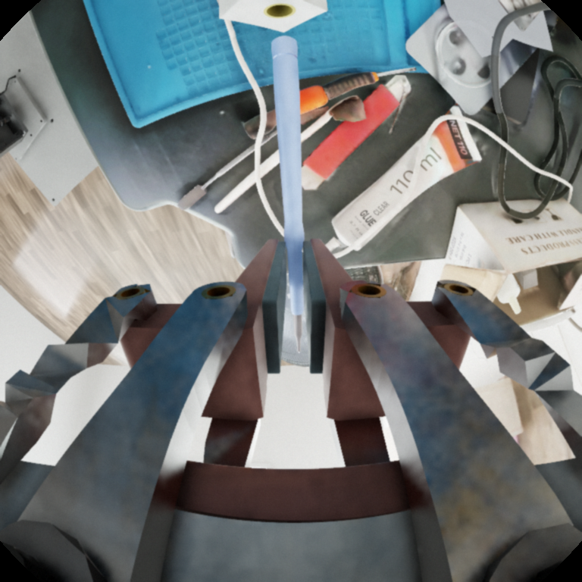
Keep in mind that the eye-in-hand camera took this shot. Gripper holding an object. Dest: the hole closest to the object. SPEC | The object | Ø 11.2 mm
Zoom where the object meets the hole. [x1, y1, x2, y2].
[180, 0, 350, 170]
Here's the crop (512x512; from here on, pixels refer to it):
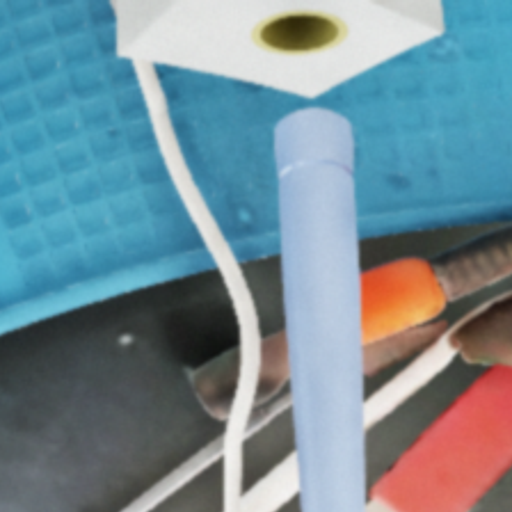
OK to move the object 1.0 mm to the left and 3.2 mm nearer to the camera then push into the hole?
No. That move goes the wrong way. Tilt the object's rear end 8 degrees further from the camera, pivoting on its leading end. Move the object 1.0 mm to the left and 3.2 mm further from the camera. Then slide it straight in.
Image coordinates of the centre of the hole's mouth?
(299, 33)
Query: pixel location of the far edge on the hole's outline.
(300, 50)
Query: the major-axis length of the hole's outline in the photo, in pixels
79
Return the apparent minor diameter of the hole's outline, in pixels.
36
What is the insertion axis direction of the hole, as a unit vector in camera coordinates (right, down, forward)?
[-0.06, -0.89, -0.45]
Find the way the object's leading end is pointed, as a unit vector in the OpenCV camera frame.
[-0.05, -0.94, -0.33]
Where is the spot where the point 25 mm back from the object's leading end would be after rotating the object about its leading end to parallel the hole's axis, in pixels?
(322, 267)
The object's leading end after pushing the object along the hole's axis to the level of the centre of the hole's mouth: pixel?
(305, 23)
